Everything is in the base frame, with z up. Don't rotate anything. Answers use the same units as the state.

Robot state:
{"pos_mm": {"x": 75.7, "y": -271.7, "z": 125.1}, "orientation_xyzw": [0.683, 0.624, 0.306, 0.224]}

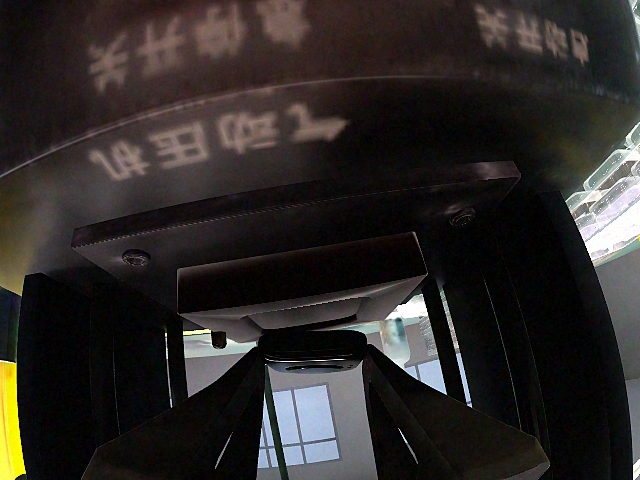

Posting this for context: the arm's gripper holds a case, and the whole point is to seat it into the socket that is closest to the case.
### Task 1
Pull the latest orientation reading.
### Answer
[0.683, 0.624, 0.306, 0.224]
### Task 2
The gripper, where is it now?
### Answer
{"x": 75.7, "y": -271.7, "z": 125.1}
